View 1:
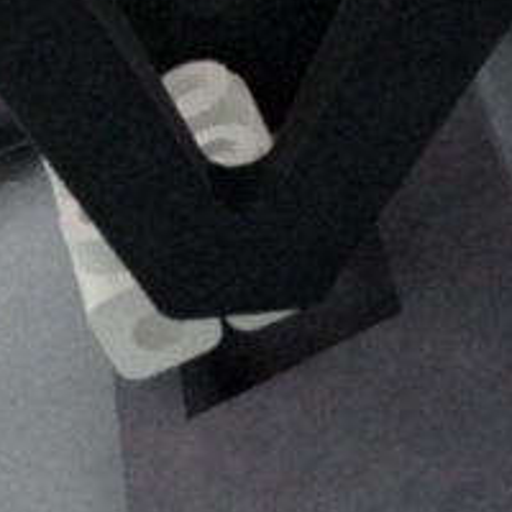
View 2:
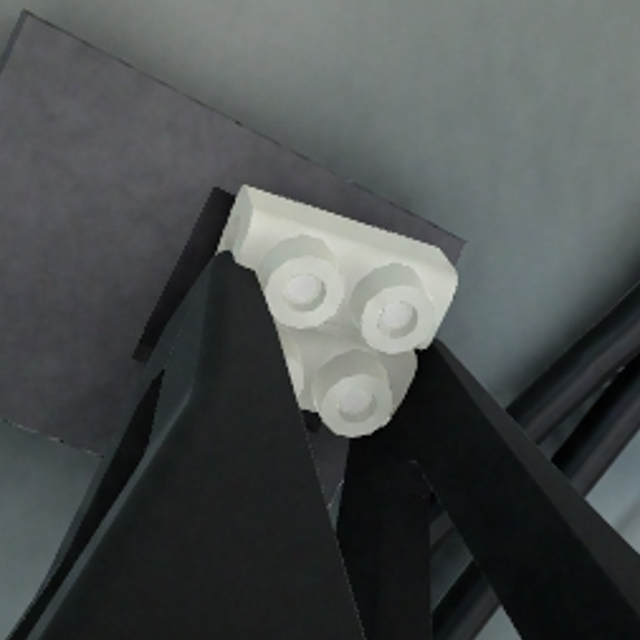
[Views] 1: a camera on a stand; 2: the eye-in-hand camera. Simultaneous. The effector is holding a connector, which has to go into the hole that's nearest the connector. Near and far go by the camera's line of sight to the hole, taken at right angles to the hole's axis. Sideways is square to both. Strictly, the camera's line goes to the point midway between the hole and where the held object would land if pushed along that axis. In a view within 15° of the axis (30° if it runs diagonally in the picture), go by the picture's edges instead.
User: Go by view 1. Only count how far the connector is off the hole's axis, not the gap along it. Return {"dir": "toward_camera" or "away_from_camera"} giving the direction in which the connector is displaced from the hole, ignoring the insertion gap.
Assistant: {"dir": "away_from_camera"}
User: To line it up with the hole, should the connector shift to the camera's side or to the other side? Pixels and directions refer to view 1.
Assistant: the camera's side
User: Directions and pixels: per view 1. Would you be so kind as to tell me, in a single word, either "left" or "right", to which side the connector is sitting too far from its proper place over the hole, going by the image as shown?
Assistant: left
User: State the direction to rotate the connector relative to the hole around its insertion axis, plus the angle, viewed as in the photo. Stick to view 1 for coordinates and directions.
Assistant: clockwise, 8°
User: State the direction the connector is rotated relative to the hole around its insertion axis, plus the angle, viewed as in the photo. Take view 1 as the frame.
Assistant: counterclockwise, 8°
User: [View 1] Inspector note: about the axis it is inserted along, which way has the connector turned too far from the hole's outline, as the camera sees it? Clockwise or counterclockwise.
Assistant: counterclockwise
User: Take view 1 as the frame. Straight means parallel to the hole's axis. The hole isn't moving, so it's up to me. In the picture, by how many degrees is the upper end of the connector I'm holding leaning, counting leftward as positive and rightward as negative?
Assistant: -13°
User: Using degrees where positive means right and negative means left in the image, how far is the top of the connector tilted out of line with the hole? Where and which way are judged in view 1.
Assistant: 13°
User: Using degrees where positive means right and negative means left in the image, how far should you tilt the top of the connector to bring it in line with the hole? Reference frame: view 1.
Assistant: -13°
